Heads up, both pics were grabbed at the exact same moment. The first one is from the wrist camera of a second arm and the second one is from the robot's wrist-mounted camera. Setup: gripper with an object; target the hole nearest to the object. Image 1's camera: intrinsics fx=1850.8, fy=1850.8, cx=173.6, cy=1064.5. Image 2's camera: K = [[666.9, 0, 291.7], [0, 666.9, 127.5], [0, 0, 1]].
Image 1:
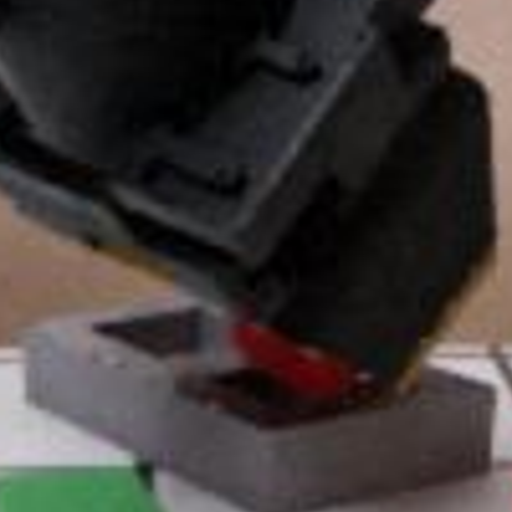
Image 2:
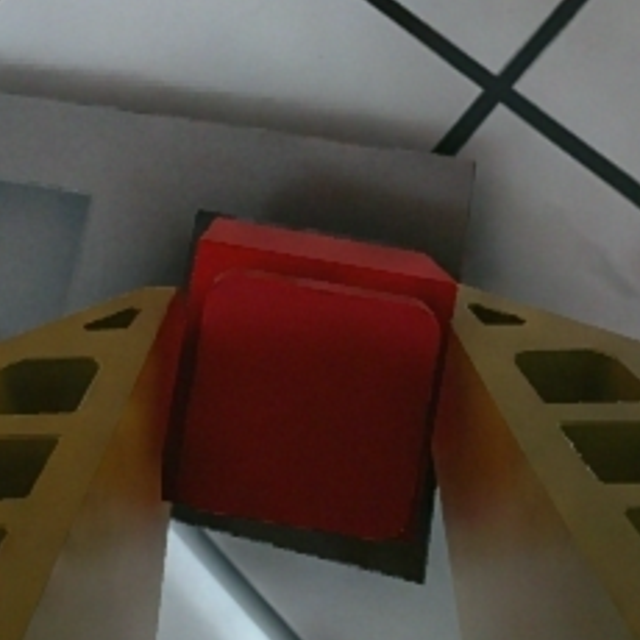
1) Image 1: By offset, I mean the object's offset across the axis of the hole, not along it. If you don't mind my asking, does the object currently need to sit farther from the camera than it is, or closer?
farther
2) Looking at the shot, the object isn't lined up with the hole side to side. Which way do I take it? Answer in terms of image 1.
Left
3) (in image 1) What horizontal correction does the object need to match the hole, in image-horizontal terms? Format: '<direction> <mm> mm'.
left 3.5 mm
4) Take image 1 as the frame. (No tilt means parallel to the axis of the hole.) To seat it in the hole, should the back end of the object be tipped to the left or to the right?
right
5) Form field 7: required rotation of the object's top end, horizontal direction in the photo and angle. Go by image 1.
Right, 3°
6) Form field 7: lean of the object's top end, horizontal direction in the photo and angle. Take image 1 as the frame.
Left, 3°
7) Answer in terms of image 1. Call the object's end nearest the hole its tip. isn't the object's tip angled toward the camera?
no
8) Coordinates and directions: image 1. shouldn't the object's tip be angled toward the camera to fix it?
yes
